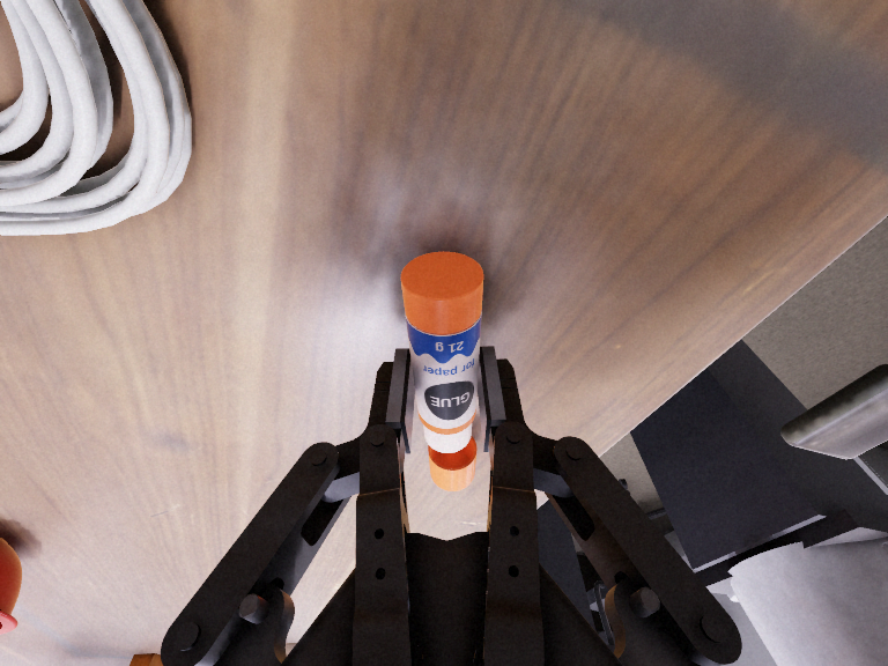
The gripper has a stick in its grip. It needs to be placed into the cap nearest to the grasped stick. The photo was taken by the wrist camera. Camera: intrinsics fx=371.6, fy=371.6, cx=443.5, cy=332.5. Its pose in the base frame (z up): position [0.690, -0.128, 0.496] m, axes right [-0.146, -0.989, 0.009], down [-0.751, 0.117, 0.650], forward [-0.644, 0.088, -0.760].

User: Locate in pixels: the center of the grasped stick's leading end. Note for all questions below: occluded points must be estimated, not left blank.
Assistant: (447, 431)
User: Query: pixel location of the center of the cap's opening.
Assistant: (452, 447)
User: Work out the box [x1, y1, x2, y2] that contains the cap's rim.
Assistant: [430, 429, 474, 467]
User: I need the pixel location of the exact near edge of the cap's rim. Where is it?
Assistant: (452, 468)
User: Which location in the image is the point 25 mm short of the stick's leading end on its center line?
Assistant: (446, 403)
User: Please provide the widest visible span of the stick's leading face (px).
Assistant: 47
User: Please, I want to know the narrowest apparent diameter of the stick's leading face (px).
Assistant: 42
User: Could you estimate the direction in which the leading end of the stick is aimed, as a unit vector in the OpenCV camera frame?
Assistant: [0.03, 0.72, 0.69]
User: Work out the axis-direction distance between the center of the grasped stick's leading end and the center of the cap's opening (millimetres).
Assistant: 22.4
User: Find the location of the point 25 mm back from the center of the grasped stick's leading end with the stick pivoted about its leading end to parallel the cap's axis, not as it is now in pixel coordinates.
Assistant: (447, 400)
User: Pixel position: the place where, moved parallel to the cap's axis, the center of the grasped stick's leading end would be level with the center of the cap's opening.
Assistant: (448, 455)
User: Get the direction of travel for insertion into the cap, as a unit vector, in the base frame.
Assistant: [-0.99, 0.13, 0.00]
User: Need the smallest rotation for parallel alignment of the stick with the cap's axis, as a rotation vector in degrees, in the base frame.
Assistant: [0, 3, -1]
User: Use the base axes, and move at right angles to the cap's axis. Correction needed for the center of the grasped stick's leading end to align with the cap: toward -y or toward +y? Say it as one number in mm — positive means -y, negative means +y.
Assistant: 2.4
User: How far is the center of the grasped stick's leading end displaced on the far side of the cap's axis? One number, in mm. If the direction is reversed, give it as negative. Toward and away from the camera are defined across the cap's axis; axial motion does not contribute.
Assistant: -4.6
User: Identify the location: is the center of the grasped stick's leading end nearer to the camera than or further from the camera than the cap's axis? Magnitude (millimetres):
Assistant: 4.6 mm nearer
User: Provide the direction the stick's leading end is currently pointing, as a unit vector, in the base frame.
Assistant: [-0.99, 0.12, -0.06]
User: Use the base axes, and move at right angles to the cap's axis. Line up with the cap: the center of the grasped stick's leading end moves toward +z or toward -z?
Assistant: -z
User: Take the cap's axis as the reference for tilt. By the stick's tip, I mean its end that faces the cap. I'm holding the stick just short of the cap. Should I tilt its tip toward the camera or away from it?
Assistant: Toward the camera.
